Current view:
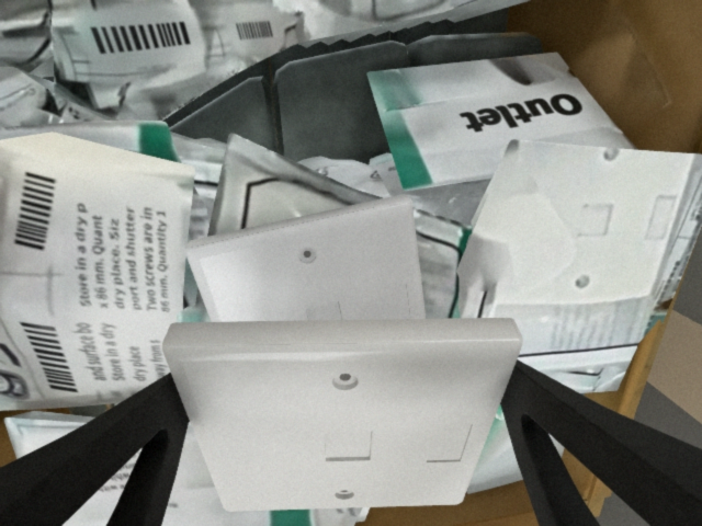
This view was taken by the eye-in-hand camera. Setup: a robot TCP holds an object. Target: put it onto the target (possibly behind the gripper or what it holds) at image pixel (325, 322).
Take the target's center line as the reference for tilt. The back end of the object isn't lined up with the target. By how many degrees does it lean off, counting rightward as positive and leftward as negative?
-9°
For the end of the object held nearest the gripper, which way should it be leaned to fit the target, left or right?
right
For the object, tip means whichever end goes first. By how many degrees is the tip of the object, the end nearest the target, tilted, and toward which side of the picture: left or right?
9° to the right
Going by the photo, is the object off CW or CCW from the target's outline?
It's off 10° CW.
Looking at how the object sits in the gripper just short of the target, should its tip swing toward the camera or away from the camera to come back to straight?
Its tip should swing 13° away from the camera.
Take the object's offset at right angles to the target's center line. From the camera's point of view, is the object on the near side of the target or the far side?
The far side.
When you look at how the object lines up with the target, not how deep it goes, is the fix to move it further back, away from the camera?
No
